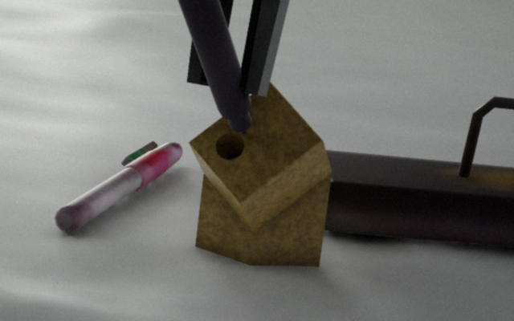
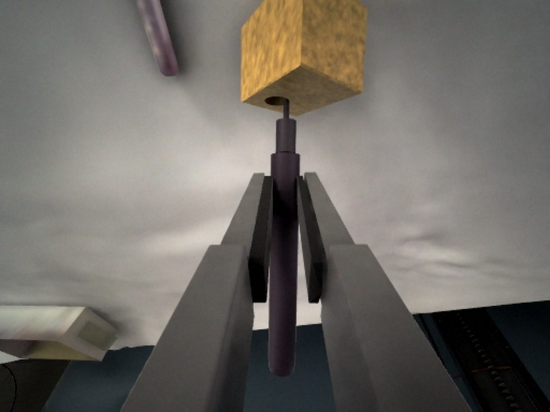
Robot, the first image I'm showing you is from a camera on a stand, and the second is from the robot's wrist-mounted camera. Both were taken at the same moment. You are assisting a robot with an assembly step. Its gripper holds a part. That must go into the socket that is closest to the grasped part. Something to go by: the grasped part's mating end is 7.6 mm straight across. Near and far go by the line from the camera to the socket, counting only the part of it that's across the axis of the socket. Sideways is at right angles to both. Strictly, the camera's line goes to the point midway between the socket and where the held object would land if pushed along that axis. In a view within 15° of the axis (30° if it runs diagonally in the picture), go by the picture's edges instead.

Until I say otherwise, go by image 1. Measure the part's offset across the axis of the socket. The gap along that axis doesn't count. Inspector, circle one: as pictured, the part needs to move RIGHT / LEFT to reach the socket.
Left
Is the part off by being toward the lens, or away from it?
Away from the lens, 2.1 mm.
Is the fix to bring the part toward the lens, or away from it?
Toward the lens, 2.1 mm.
